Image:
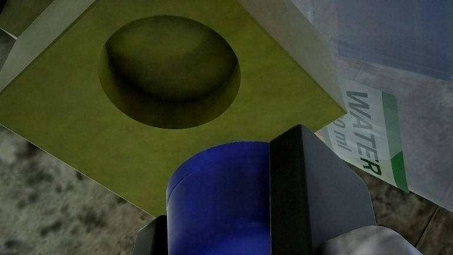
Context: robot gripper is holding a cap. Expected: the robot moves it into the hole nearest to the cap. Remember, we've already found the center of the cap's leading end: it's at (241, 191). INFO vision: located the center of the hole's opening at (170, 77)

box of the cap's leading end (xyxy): [166, 139, 315, 233]
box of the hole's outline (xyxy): [98, 15, 240, 129]
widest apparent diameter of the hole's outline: 144 px
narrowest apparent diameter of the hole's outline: 113 px
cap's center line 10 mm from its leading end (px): (247, 232)
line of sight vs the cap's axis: 53°
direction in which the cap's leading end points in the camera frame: [-0.09, -0.71, 0.70]
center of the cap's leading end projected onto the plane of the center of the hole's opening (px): (237, 107)
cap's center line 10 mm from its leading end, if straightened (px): (243, 231)
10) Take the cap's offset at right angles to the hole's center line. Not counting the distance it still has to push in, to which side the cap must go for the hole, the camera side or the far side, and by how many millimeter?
To the camera side, 8.7 mm.
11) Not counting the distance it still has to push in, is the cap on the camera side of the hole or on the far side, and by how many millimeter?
On the far side, 8.7 mm.
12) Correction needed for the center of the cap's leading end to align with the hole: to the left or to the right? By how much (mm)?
16.1 mm left
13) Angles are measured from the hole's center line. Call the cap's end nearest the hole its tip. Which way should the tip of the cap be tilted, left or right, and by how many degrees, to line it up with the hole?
Right, 4 degrees
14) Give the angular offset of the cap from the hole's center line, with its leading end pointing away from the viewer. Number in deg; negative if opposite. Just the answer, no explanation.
-2
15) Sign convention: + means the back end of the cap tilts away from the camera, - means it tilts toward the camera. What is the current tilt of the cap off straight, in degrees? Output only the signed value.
+2
